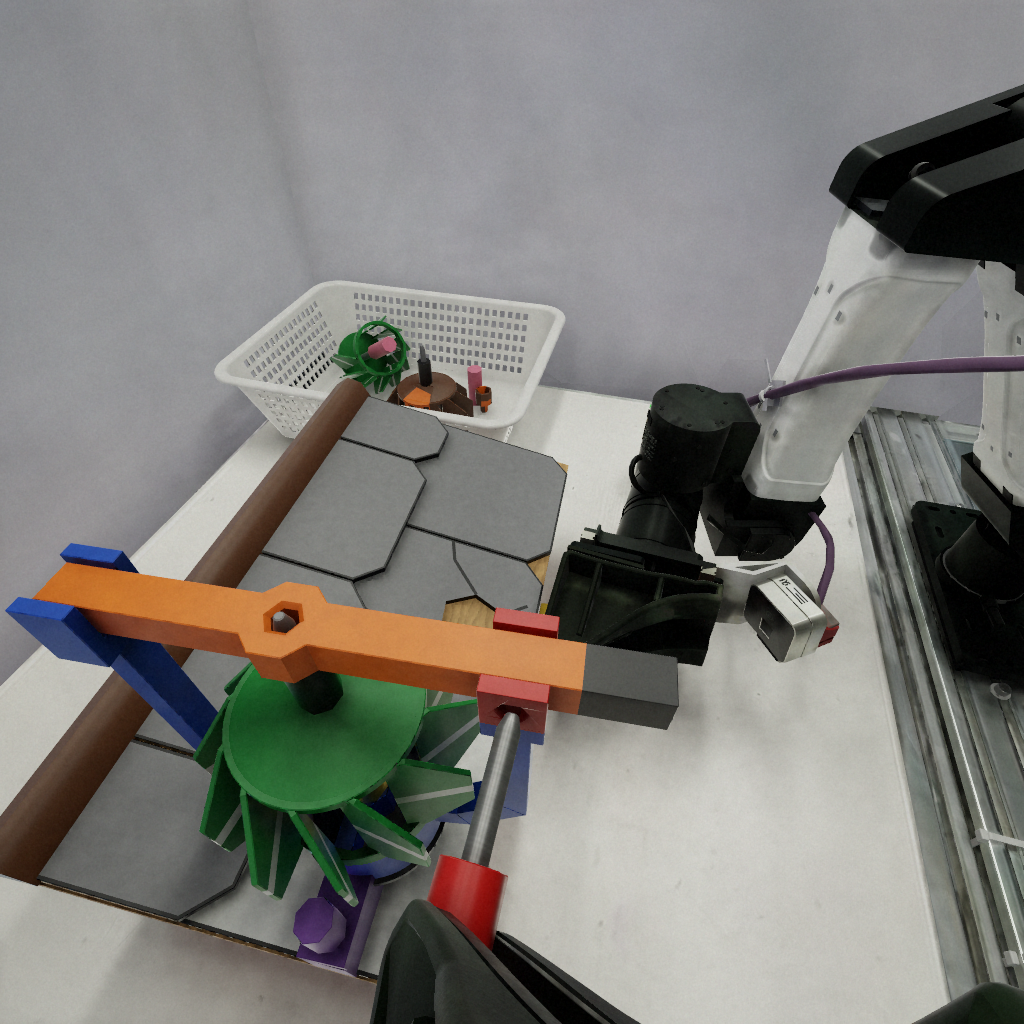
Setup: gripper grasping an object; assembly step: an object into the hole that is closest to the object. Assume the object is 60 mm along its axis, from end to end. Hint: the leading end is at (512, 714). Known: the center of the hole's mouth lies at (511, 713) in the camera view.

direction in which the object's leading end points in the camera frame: [0.25, -0.78, 0.56]
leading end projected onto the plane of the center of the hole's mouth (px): (515, 700)
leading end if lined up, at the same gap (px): (508, 727)

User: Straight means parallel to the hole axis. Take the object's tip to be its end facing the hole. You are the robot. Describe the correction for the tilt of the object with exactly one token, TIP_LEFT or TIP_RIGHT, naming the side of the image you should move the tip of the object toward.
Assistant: TIP_LEFT

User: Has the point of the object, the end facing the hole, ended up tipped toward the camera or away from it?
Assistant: Toward the camera

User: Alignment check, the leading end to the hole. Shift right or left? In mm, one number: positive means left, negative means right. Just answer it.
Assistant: 0.4

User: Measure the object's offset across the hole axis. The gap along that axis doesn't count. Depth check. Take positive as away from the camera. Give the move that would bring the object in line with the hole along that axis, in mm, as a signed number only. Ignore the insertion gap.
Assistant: +7.8

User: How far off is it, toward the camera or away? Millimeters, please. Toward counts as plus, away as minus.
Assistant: +7.8 mm
